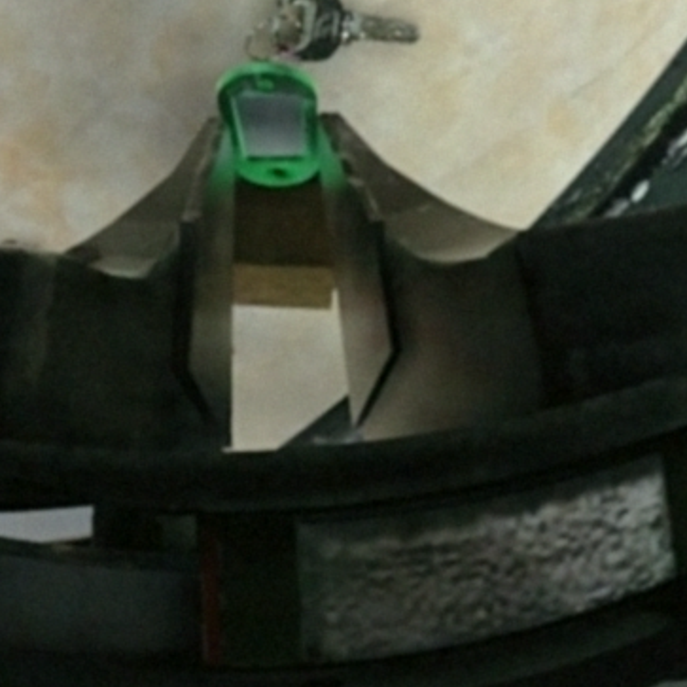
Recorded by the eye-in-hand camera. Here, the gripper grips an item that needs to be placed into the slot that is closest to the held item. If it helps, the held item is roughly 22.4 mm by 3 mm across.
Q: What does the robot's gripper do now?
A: Turn the item 2° clockwise, as seen from its tail end. Shift the item 8.7 mm away from the camera. Then slide it straight in.
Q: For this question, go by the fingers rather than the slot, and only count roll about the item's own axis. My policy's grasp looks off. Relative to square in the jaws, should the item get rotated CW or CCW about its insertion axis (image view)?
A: CCW
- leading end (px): (279, 181)
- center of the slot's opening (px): (278, 174)
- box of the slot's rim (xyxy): [237, 167, 319, 182]
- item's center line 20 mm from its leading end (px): (273, 142)
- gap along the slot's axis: 11.7 mm
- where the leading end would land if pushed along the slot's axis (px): (280, 201)
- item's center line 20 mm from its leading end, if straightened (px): (275, 141)
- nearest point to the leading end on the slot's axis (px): (276, 154)
